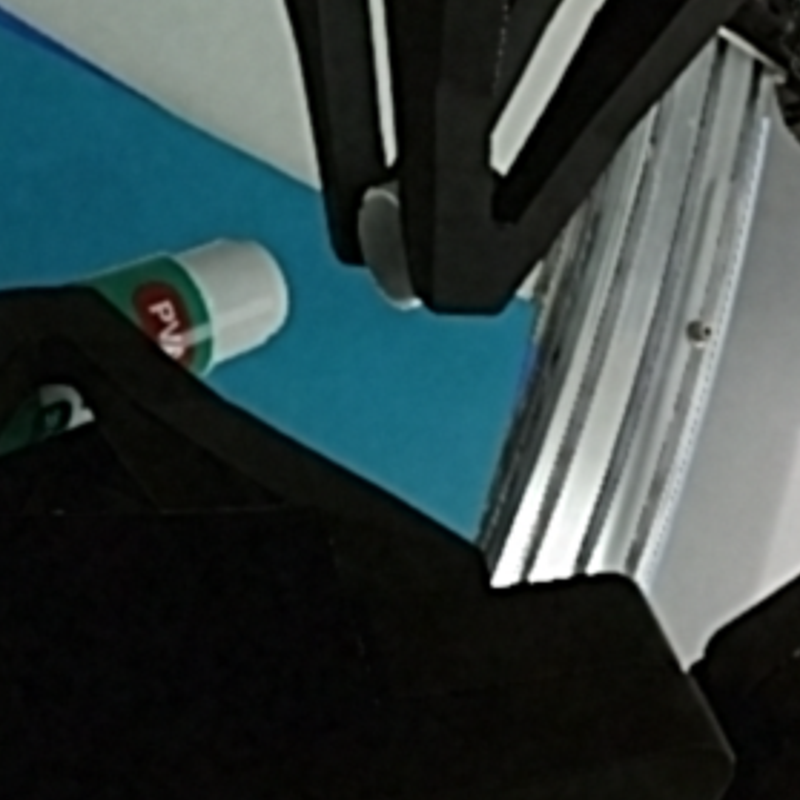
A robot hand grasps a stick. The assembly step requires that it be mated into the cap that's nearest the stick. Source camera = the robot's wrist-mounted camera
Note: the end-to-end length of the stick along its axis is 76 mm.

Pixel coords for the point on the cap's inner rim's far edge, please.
(365, 254)
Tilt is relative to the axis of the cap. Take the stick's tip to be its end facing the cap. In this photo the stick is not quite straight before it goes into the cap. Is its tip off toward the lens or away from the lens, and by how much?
Away from the lens, 16°
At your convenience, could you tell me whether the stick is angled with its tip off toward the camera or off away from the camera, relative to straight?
Away
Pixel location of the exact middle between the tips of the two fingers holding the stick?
(50, 361)
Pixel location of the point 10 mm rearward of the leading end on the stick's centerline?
(206, 304)
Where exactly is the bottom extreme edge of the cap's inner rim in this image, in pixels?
(403, 303)
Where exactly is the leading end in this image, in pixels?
(256, 286)
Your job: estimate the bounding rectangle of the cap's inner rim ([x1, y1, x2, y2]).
[361, 192, 418, 302]
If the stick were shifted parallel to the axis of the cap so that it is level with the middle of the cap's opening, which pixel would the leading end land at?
(368, 255)
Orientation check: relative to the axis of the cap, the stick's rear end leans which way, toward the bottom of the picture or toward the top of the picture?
down
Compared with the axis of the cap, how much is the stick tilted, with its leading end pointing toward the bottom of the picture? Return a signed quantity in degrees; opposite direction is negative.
-5
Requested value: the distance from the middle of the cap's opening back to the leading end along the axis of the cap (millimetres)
20.1
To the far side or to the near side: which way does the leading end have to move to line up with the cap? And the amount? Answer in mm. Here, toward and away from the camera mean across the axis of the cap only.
7.8 mm to the near side
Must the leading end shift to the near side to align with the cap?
yes
